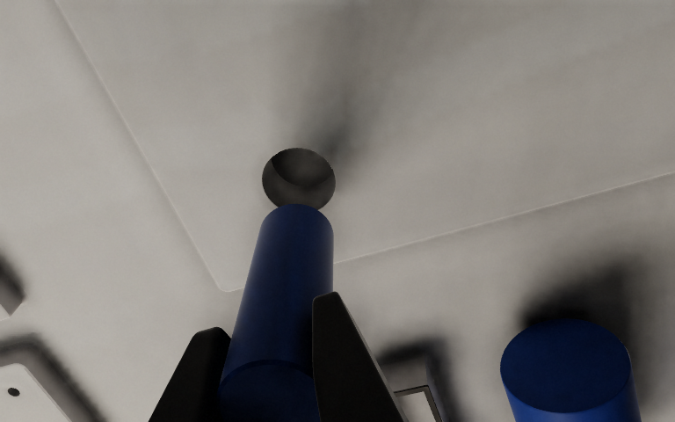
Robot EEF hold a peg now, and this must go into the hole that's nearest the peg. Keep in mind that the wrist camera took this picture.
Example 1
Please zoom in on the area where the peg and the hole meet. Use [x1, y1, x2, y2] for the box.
[100, 22, 500, 422]
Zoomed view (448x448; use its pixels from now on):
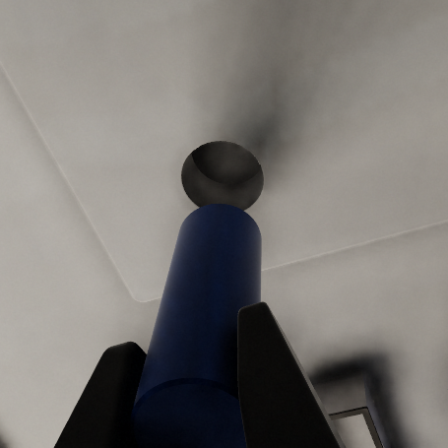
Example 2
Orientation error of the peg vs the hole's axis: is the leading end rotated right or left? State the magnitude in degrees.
Left, 1°
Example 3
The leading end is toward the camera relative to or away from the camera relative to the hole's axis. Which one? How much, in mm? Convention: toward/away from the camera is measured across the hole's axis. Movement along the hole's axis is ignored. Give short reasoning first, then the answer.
Leading end at (220, 240), hole at (222, 179)
Gap along the axis ≈ 12.5 mm
Pushed straight in, it lands at (226, 208)
Its miss has a component of 27.5 px away from the camera
Scale that way ≈ 4.2 px/mm
Offset = 27.5 / 4.2 = 6.5 mm
Answer: Away, 6.5 mm
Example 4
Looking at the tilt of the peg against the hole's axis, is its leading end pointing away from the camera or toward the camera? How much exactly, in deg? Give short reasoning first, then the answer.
If it were straight, the peg would be seen about 33° from end-on
It's seen about 29° from end-on
Its back end leans 33 - 29 = 4° toward the camera, so its leading end points away from the camera
Answer: Away, 4°
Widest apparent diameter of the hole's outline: 82 px
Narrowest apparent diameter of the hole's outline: 72 px
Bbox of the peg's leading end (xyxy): [178, 202, 261, 275]
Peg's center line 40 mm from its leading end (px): (201, 379)
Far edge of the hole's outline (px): (215, 213)
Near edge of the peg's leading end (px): (227, 203)
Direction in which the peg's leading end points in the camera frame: [0.00, -0.44, 0.90]
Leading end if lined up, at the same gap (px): (215, 209)
